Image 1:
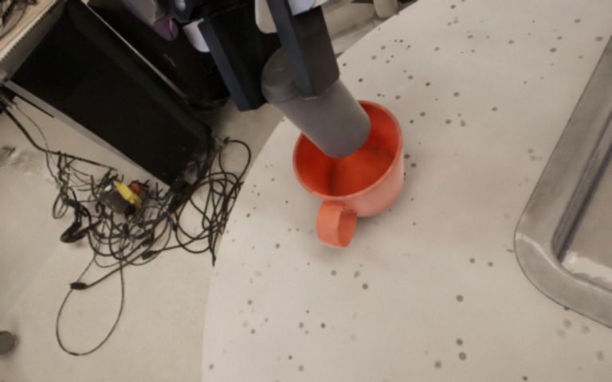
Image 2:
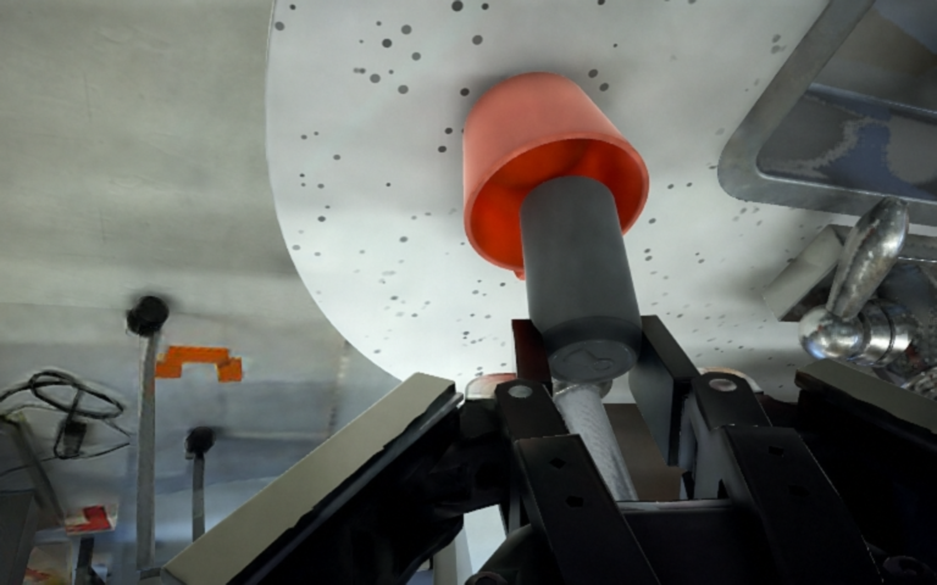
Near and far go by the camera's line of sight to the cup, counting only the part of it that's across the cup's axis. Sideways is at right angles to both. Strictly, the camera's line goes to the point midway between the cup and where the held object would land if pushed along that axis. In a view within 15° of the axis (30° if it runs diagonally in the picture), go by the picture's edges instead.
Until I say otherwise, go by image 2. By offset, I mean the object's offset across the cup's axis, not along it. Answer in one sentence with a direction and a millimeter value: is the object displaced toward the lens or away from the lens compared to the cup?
It is displaced 4.3 mm toward the lens.

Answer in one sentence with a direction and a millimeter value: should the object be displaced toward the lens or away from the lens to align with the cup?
It should be displaced 4.3 mm away from the lens.

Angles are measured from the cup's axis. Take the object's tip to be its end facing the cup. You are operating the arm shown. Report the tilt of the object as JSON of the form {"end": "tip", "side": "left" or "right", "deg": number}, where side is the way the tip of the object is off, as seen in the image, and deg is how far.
{"end": "tip", "side": "right", "deg": 8.8}

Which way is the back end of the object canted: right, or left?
It's canted left.

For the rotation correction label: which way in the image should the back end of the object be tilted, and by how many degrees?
Right, 8.8°

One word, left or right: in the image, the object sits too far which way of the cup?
right

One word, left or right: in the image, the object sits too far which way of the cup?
right
